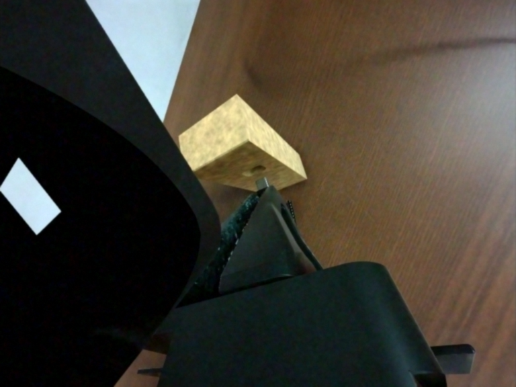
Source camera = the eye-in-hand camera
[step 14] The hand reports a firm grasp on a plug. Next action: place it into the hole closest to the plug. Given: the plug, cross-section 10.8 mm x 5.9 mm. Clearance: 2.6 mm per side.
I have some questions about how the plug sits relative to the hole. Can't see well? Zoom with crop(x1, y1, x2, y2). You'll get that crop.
crop(200, 120, 300, 220)
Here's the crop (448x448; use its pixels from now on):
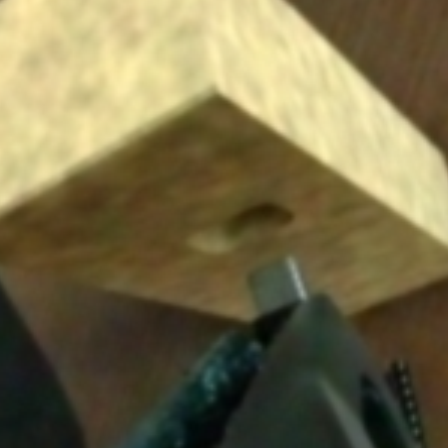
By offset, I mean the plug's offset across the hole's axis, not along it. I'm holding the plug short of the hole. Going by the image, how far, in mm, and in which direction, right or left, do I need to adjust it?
2.9 mm, left
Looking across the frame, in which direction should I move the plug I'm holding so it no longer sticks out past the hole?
To the left.
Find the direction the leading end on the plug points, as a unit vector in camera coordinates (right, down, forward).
[-0.32, -0.90, 0.30]
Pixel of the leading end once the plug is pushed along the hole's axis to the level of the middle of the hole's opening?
(258, 223)
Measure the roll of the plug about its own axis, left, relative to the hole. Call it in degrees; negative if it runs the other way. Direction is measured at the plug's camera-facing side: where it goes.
-16.0
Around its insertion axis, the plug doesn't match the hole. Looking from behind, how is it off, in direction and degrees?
Clockwise by 16.0°
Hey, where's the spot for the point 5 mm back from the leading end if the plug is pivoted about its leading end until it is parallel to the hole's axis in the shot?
(278, 297)
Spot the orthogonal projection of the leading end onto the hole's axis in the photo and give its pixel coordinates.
(251, 272)
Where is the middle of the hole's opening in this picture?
(240, 229)
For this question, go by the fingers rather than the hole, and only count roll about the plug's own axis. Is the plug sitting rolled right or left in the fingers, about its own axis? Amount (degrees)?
Right, 14.6°
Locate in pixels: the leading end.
(270, 266)
